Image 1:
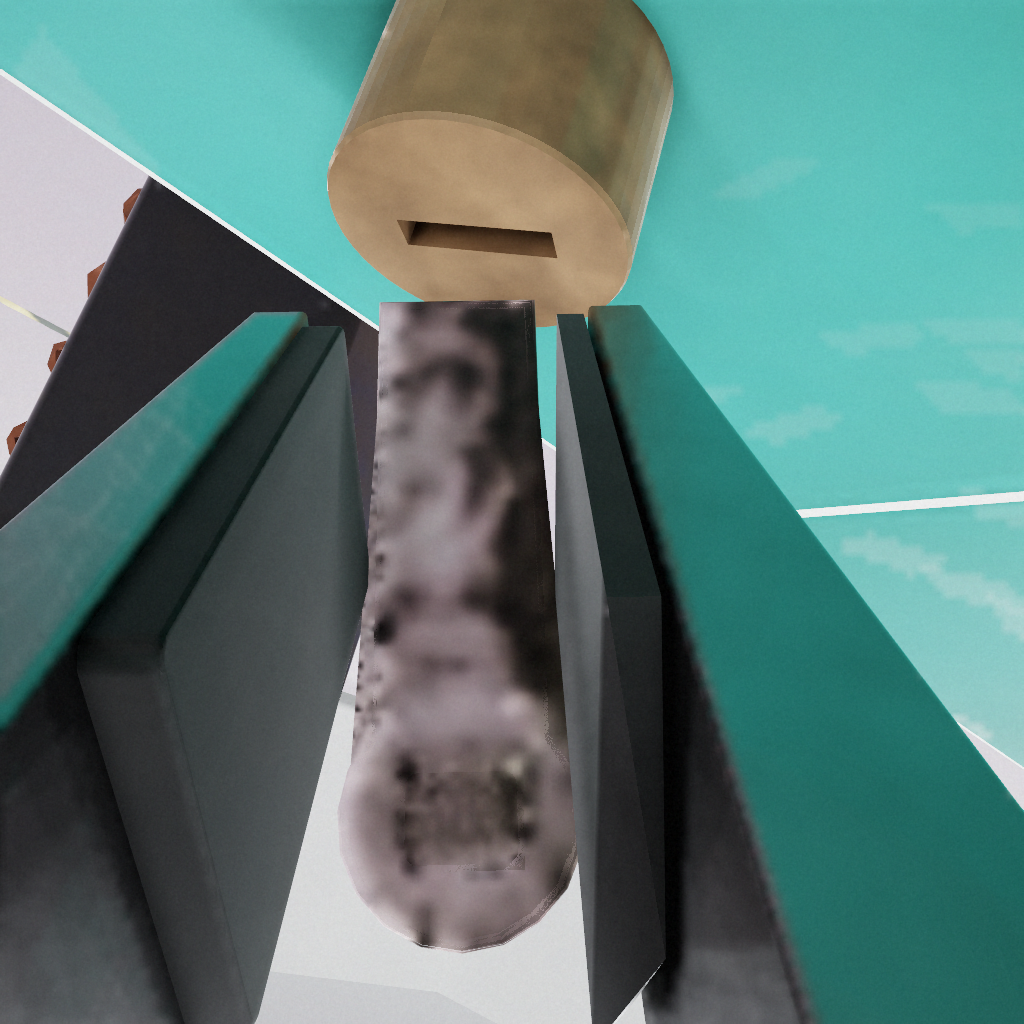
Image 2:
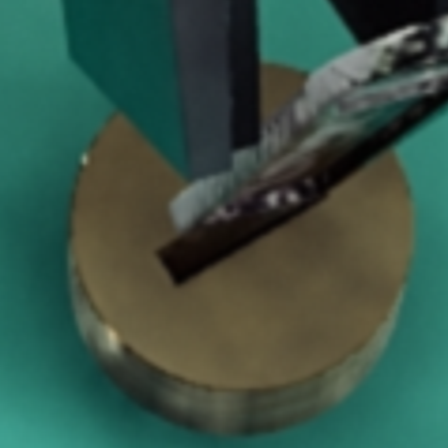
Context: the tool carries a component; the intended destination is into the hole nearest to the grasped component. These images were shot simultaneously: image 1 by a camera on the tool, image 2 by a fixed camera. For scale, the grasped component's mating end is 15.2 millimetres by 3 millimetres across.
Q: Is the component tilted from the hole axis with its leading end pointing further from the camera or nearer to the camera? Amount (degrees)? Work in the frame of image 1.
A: nearer, 1 degree
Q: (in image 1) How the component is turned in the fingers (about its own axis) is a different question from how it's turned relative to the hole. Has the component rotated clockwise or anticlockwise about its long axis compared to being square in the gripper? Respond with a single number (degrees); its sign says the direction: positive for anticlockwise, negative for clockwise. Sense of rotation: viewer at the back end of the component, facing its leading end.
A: -1
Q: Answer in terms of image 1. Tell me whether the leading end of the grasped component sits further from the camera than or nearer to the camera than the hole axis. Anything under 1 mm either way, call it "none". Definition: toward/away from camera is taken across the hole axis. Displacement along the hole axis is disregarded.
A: none
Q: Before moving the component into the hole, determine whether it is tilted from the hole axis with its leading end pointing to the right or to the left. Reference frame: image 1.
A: left
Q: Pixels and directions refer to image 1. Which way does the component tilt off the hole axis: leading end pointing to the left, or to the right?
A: left
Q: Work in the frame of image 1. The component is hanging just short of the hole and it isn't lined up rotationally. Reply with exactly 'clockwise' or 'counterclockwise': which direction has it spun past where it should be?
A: clockwise
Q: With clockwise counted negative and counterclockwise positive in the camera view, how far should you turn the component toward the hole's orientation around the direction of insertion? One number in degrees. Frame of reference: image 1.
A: +13°
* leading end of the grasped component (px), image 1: (457, 306)
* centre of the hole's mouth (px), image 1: (476, 238)
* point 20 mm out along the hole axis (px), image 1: (417, 416)
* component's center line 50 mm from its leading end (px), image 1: (461, 869)
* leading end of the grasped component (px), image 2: (248, 199)
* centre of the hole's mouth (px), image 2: (242, 224)
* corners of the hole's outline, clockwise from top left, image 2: (154, 251), (307, 161), (329, 197), (176, 286)
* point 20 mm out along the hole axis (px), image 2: (248, 171)
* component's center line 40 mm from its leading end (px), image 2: (401, 81)
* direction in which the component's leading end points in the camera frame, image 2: [-0.32, 0.18, 0.93]
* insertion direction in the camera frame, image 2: [-0.03, 0.16, 0.99]
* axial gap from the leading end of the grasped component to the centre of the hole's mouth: 8.1 mm
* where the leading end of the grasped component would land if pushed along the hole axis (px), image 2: (245, 219)
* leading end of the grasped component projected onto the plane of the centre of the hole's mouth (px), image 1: (480, 238)
